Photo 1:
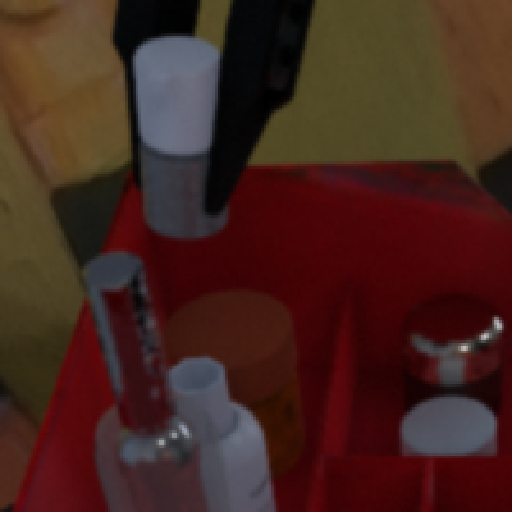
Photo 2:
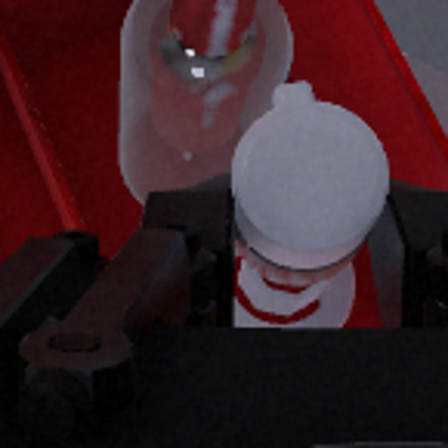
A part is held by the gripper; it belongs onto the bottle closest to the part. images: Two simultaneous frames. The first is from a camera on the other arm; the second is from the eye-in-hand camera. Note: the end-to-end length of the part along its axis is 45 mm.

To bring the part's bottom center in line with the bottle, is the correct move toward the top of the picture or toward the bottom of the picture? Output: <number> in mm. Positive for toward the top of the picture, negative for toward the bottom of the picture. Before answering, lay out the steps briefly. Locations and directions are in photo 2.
Bottom at x=297, y=219, bottle at x=290, y=257
Gap along the axis ≈ 51.5 mm
Pushed straight on, it lands at x=267, y=278
Its miss has a component of 21.5 px toward the bottom of the picture
Scale that way ≈ 4.36 px/mm
Offset = 21.5 / 4.36 = 4.9 mm
=> +4.9
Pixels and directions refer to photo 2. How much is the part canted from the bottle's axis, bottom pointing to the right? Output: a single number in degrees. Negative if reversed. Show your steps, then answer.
Bottom at x=297, y=219
30 mm back along its center line: x=305, y=191
If it were straight, that would be at x=321, y=172
The difference has a component of 15.4 px to the left
At about 6.15 px/mm, that's 15.4 / 6.15 = 2.5 mm
Its top leans asin(2.5 / 30) = 5° that way, so its bottom points to the right
=> +5
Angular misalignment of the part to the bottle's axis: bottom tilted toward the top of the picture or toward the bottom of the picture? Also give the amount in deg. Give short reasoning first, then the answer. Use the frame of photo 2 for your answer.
Bottom at x=297, y=219
30 mm back along its center line: x=305, y=191
If it were straight, that would be at x=321, y=172
The difference has a component of 19.0 px toward the bottom of the picture
At about 5.89 px/mm, that's 19.0 / 5.89 = 3.2 mm
Its top leans asin(3.2 / 30) = 6° that way, so its bottom points toward the top of the picture
=> Up, 6°
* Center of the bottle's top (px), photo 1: x=195, y=375
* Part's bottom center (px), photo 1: x=187, y=219
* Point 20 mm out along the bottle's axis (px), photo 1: x=183, y=320
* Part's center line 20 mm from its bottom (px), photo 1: x=183, y=148
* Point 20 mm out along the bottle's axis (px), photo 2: x=302, y=235
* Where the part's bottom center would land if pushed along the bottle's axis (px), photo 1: x=216, y=371
